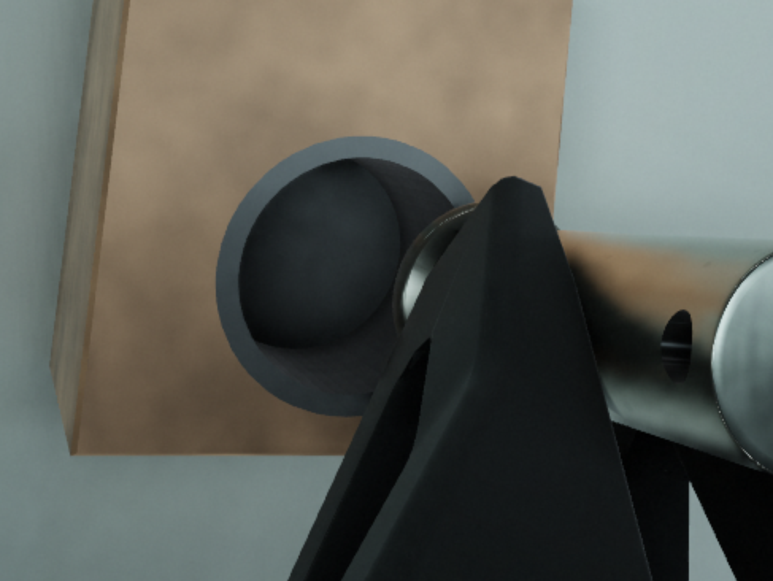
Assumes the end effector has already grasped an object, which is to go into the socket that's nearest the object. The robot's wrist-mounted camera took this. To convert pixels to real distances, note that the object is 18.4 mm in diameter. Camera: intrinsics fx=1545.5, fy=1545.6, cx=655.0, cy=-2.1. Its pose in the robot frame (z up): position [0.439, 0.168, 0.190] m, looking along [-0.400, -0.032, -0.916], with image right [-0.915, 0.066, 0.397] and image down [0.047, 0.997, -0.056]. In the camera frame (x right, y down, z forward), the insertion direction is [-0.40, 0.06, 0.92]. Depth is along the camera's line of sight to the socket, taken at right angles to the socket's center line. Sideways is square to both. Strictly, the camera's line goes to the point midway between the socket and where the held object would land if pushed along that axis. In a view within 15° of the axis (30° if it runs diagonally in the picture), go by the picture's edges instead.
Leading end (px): [487, 299]
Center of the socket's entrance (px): [358, 275]
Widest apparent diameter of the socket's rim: 242 px
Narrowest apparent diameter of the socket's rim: 227 px
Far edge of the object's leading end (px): [570, 337]
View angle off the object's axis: 17.7°
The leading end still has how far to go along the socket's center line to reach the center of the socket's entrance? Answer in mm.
Can't tell exactly when looking along the axis: probably 0 to 14 mm. A look from the side would settle it.
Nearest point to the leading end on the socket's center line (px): [362, 277]
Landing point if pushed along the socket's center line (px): [482, 297]
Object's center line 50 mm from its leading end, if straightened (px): [718, 395]
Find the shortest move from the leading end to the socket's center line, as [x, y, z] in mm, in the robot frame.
[11.6, -3.5, 0.0]
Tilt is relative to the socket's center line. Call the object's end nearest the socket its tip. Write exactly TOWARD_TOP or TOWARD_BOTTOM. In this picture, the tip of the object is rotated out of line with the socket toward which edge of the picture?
TOWARD_BOTTOM
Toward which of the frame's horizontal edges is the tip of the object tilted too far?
Toward the bottom edge
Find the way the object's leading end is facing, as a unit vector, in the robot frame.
[0.01, 0.07, -1.00]
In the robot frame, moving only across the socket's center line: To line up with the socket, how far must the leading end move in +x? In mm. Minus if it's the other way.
11.6
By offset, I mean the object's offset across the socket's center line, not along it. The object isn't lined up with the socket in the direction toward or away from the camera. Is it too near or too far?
Too far
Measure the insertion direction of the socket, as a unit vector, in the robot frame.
[0.00, 0.00, -1.00]
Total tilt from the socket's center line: 3.8°
